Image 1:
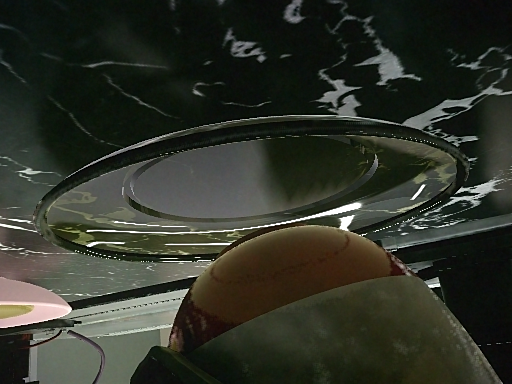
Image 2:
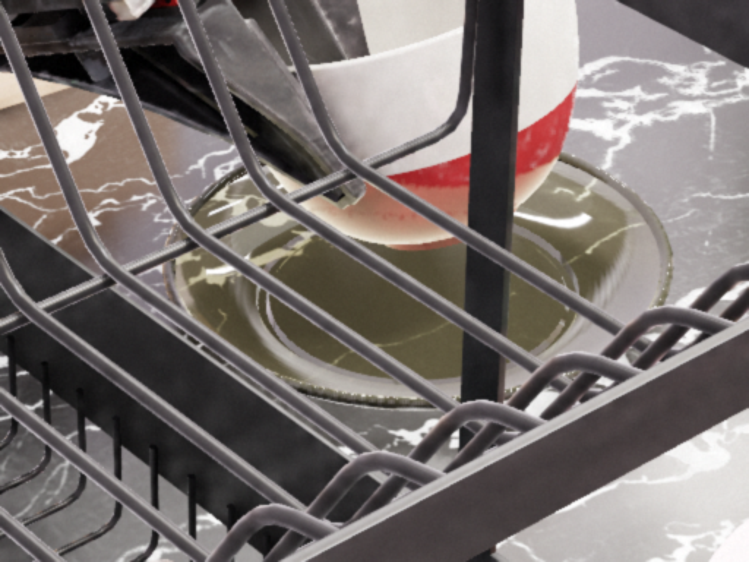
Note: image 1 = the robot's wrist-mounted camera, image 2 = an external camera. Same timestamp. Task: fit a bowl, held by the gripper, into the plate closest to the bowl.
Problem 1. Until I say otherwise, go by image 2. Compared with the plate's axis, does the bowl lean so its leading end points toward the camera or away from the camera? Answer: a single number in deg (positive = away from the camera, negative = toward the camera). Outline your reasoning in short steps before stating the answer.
If it were straight, the bowl would be seen about 58° from end-on
It's seen about 68° from end-on
Its back end leans 68 - 58 = 10° away from the camera, so its leading end points toward the camera
=> -10
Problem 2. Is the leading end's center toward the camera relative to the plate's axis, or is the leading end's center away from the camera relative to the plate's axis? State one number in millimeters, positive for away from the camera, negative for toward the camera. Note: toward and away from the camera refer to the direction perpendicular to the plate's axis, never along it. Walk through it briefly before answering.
Image 2: leading end at x=448, y=217, plate at x=417, y=253
Image 1: leading end at x=264, y=252, plate at x=256, y=222
Let g be the gap along the axis, d the offset away from image 2's camera, and s the offset to the right in image 2
s ≈ 9.5 mm
In image 2 it looks 10.8 mm out along the axis: 0.84 g + 0.54 d = 10.8
In image 1 it looks 1.7 mm across the axis (right is positive): 0.98 d - 0.21 s = 1.7
Solving: g = 10.4 mm, d = 3.8 mm
=> +3.8
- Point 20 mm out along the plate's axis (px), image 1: x=262, y=273
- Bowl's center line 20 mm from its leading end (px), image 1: x=281, y=298
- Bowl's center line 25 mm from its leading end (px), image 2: x=428, y=143
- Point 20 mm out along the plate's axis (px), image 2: x=417, y=197
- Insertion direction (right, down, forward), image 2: [0.01, 0.84, 0.55]
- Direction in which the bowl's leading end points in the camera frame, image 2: [0.26, 0.89, 0.38]
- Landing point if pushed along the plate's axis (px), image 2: x=448, y=246
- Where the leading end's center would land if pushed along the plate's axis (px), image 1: x=261, y=227
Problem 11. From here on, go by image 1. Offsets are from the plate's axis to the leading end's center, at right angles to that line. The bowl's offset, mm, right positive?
1.7 mm
